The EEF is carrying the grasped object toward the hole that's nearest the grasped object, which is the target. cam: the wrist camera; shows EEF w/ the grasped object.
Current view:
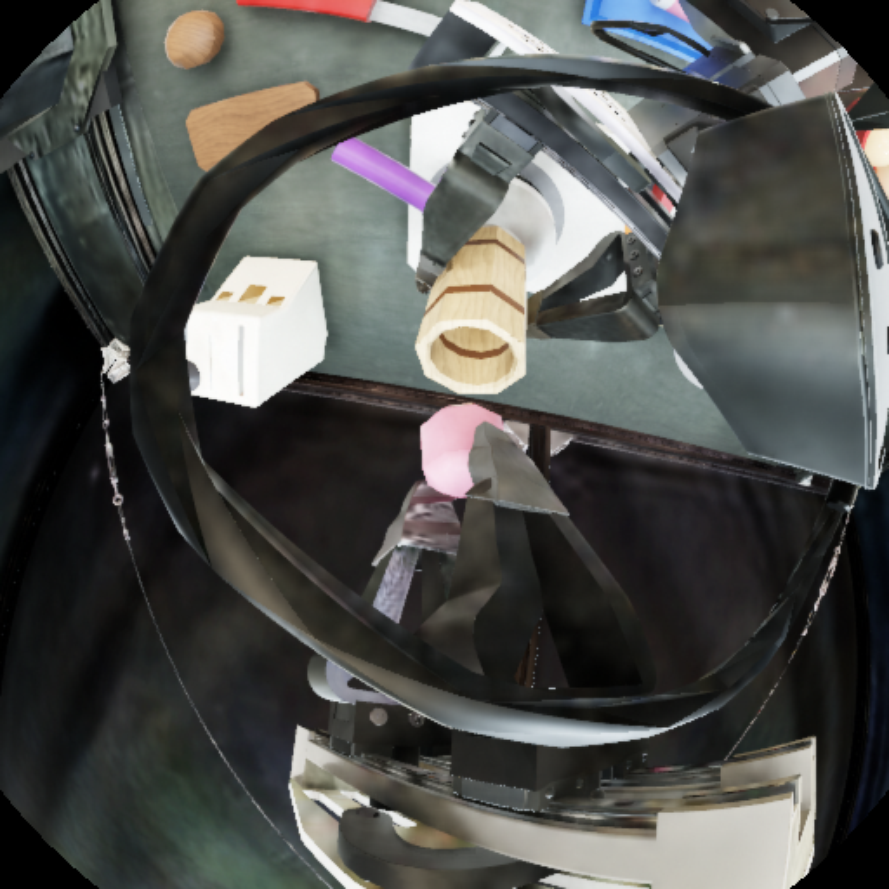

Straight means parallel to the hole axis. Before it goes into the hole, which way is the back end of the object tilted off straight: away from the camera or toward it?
The back end is tilted 3° toward the camera.

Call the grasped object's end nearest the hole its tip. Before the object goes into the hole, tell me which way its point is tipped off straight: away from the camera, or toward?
Away

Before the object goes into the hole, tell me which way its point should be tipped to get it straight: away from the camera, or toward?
Toward

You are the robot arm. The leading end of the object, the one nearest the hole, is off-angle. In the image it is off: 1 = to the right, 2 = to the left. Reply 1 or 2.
2
